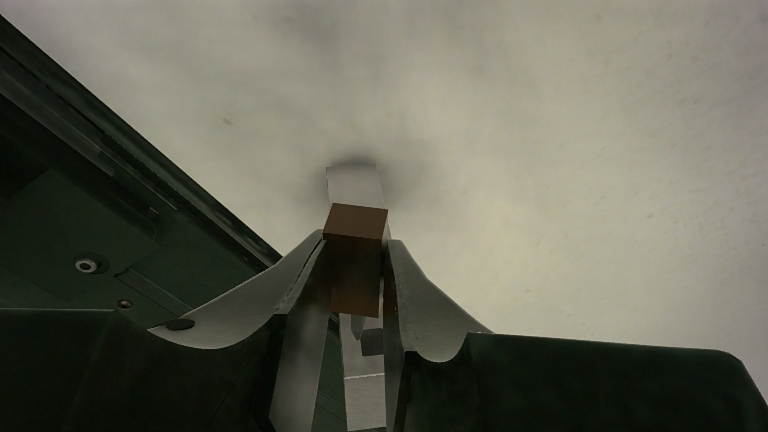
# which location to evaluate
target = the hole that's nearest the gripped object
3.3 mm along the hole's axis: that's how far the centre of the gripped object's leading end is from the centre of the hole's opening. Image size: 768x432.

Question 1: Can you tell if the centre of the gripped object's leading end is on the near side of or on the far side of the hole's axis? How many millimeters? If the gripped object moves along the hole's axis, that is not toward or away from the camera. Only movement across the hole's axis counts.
far side, 0.2 mm

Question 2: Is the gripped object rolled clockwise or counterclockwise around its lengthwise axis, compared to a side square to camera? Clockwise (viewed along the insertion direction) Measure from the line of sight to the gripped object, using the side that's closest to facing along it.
clockwise

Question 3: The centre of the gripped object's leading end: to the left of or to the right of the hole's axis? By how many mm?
left, 5.0 mm

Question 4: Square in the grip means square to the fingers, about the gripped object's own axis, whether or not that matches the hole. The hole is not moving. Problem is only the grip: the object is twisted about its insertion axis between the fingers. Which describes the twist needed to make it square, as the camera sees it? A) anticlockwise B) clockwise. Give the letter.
A

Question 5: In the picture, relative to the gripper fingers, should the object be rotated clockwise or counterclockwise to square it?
It should be rotated counterclockwise.

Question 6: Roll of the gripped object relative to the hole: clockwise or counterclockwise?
clockwise

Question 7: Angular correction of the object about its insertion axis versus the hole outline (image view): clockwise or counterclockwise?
counterclockwise

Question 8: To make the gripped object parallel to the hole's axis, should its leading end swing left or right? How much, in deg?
right, 1.0 degrees

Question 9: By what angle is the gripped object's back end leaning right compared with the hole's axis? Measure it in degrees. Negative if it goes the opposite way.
1.0

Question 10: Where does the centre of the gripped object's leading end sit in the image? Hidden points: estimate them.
[358, 336]

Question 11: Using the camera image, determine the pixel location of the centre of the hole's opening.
[372, 341]

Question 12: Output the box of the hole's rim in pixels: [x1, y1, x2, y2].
[359, 327, 387, 356]

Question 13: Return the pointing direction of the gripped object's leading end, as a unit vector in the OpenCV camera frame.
[-0.03, 0.75, 0.66]

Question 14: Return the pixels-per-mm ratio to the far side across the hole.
2.4

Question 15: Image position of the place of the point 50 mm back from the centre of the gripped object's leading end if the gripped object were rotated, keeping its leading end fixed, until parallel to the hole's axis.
[355, 231]

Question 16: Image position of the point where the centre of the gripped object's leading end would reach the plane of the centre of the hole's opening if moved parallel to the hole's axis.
[358, 341]

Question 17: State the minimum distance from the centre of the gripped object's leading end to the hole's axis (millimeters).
5.0 mm
